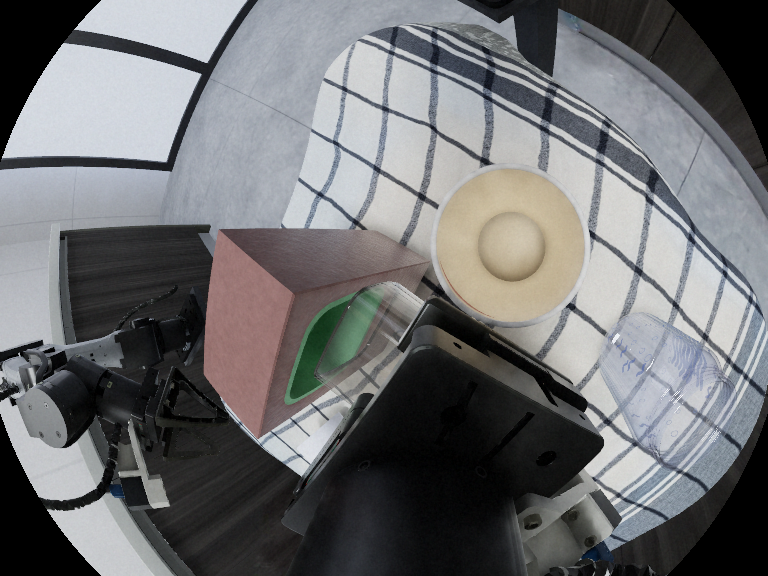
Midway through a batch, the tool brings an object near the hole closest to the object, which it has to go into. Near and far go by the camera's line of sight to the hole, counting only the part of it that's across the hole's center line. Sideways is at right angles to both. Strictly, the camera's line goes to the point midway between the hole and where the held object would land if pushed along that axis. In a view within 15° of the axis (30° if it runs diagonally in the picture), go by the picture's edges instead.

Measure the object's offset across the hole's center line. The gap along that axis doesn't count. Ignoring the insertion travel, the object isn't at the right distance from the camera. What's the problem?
It's too far from the camera.
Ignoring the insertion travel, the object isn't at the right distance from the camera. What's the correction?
Bring it closer to the camera.
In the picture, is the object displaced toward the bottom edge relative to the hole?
No
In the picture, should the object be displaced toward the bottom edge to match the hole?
Yes
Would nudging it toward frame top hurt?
Yes
